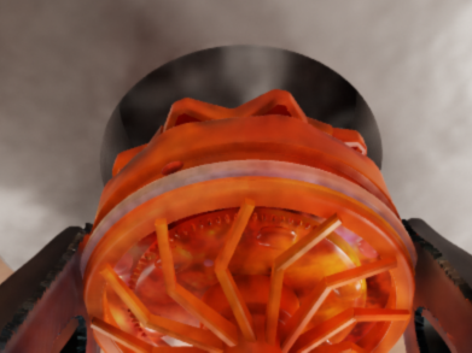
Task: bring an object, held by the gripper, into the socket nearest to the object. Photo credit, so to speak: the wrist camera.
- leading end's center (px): [244, 197]
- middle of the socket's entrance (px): [241, 169]
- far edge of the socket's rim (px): [247, 267]
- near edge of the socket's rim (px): [234, 45]
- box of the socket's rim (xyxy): [101, 44, 381, 268]
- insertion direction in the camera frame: [-0.02, -0.48, 0.88]
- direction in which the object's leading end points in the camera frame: [-0.01, -0.50, 0.87]
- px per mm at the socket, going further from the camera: 4.2
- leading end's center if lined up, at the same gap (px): [242, 181]
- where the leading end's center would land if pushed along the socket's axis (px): [243, 185]
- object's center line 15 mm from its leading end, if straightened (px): [247, 260]

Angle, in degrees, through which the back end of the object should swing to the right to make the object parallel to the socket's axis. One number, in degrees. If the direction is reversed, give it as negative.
0.5

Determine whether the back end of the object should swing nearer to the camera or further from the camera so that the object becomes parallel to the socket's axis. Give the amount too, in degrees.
1.3 degrees nearer

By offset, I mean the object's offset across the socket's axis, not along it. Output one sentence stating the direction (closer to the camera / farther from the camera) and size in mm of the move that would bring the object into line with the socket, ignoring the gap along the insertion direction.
Move it 3.8 mm closer to the camera.

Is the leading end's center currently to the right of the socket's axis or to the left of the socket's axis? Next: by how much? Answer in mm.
0.2 mm right
